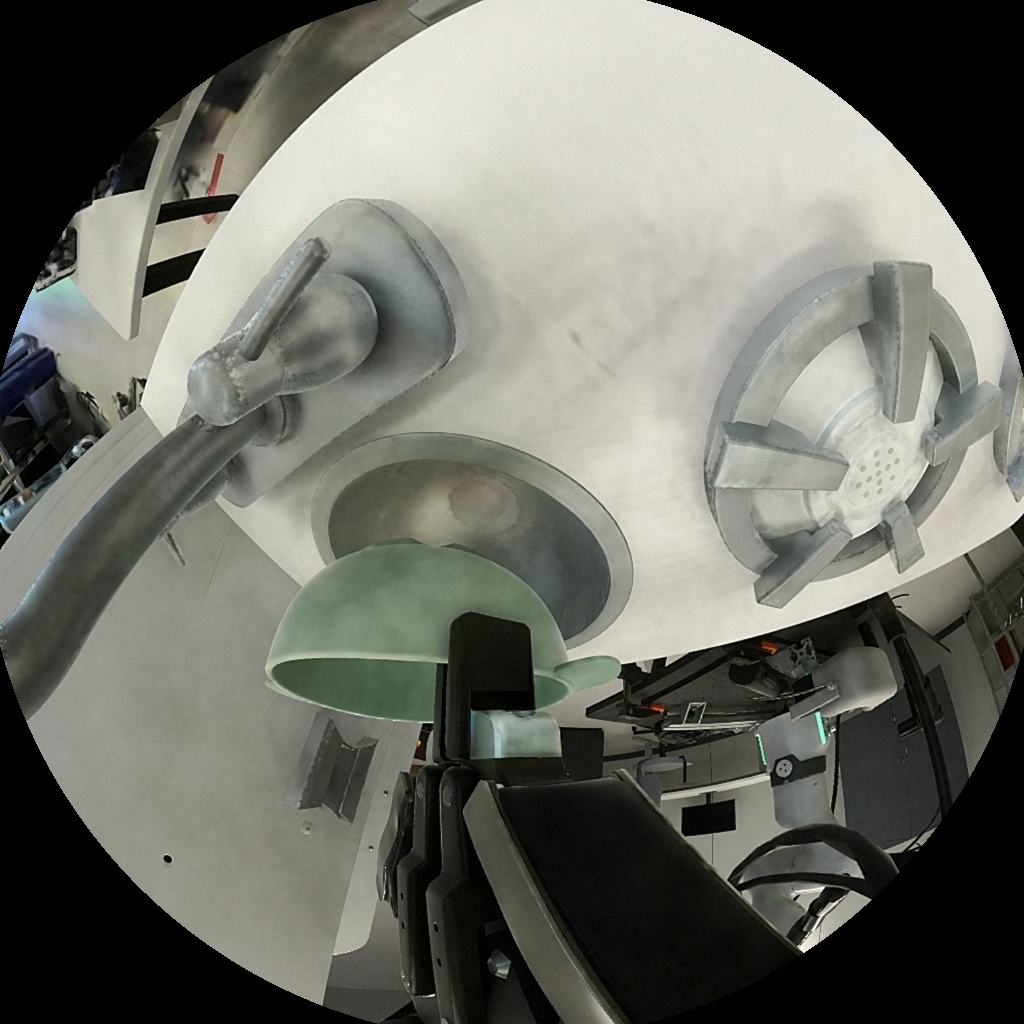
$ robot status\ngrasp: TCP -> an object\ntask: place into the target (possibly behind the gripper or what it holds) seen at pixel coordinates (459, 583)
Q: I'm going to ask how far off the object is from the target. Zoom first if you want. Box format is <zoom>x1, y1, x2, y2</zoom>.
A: <zoom>240, 190, 860, 810</zoom>
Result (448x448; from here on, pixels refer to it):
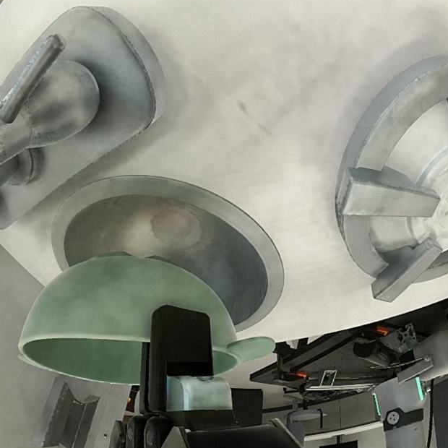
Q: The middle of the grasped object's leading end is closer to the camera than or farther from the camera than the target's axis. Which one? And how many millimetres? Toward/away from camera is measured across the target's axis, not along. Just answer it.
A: closer, 5.6 mm
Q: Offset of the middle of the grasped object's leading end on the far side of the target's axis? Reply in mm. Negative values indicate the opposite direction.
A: -5.6
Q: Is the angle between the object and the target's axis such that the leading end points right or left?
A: left
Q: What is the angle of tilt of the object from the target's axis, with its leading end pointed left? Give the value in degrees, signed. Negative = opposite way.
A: 14
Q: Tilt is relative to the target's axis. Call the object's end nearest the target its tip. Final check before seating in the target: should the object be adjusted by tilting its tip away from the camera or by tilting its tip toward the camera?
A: It should be adjusted by tilting its tip 3° away from the camera.
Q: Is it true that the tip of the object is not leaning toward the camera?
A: No
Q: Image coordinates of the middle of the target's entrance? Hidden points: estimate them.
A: (158, 284)
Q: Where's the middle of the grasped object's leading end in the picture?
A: (133, 284)
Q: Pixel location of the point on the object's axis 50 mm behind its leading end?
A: (130, 361)
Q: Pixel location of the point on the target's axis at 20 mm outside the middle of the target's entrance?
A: (151, 308)
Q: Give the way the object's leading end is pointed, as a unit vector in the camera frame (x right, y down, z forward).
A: [-0.07, -0.75, 0.65]
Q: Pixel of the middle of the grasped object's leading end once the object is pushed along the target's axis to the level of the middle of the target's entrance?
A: (138, 272)
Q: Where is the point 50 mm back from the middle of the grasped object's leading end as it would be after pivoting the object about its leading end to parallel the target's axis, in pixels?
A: (107, 355)
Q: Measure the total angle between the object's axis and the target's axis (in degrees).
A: 15°
